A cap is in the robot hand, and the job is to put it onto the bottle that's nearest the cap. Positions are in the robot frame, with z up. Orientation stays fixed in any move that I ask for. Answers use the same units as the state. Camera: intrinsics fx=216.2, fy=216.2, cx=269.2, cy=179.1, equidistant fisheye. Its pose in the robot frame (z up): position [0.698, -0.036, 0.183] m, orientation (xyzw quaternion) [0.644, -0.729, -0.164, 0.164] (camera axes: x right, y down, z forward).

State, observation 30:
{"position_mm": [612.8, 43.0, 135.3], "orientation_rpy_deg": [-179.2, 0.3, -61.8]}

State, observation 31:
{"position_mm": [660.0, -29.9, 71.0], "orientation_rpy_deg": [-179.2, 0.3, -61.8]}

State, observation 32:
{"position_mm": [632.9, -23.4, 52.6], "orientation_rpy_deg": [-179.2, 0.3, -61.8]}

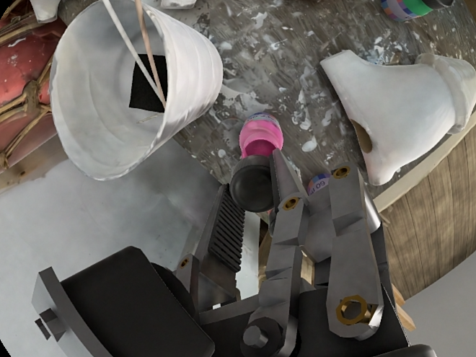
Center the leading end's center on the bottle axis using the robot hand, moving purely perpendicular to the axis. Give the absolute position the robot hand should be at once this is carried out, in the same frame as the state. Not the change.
[643.4, -26.9, 52.6]
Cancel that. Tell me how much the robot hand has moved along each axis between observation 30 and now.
[20.1, -66.4, -82.7]
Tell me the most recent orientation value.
[-179.2, 0.3, -61.8]
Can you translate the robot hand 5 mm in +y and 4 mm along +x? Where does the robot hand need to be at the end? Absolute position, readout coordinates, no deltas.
[636.9, -18.4, 52.6]
